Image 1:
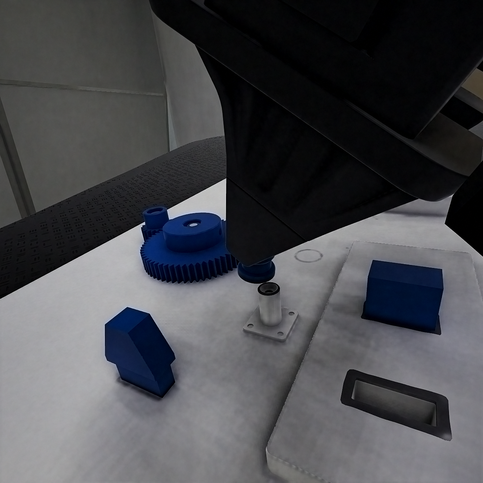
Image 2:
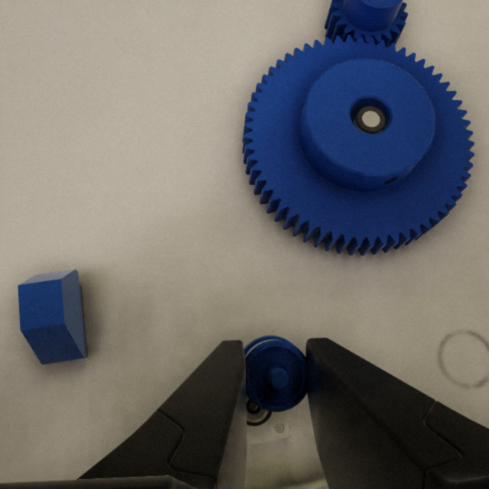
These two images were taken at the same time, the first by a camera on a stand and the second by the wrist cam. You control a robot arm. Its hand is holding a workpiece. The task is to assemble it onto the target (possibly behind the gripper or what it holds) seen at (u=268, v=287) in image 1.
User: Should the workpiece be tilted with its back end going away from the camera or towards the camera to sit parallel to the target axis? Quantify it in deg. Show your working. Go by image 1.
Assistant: Leading end at (256, 272)
10 mm back along its center line: (257, 251)
If it were straight, that would be at (253, 250)
The difference has a component of 1.3 px towards the camera
At about 1.21 px/mm, that's 1.3 / 1.21 = 1.1 mm
Its back end leans asin(1.1 / 10) = 6° that way, so its leading end points away from the camera
=> 6° away
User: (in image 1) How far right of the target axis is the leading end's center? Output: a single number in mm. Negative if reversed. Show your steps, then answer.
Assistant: Leading end at (256, 272), target at (268, 287)
Gap along the axis ≈ 2.7 mm
Pushed straight on, it lands at (256, 278)
Its miss has a component of 10.9 px left
Scale that way ≈ 2.59 px/mm
Offset = 10.9 / 2.59 = 4.2 mm
=> -4.2
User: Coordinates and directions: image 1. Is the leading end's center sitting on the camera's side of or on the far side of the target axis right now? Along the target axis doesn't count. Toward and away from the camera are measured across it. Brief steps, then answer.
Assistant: Leading end at (256, 272), target at (268, 287)
Gap along the axis ≈ 2.7 mm
Pushed straight on, it lands at (256, 278)
Its miss has a component of 10.4 px away from the camera
Scale that way ≈ 1.43 px/mm
Offset = 10.4 / 1.43 = 7.3 mm
=> Far side
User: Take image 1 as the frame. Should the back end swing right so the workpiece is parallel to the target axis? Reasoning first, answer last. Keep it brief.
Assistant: Leading end at (256, 272)
10 mm back along its center line: (257, 251)
If it were straight, that would be at (253, 250)
The difference has a component of 3.0 px right
At about 2.64 px/mm, that's 3.0 / 2.64 = 1.1 mm
Its back end leans asin(1.1 / 10) = 6° that way, so its leading end points left
=> No
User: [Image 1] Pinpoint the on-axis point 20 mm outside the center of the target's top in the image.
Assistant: (264, 239)
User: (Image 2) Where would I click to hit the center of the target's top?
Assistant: (254, 406)
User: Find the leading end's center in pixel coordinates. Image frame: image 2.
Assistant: (269, 369)
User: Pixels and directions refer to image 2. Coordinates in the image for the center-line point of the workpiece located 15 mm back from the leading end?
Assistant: (276, 375)
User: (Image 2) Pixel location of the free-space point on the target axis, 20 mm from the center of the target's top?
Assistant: (261, 405)
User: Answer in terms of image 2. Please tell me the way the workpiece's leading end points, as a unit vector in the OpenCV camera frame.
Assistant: [-0.04, 0.14, 0.99]
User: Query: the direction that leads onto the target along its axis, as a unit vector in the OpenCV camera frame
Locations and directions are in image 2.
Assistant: [-0.05, 0.29, 0.96]
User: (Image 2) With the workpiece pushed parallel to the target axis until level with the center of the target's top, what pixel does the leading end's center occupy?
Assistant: (268, 370)
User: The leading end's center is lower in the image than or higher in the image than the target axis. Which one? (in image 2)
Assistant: Higher
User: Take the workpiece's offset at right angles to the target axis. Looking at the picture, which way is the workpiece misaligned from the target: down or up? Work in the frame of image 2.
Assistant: Up
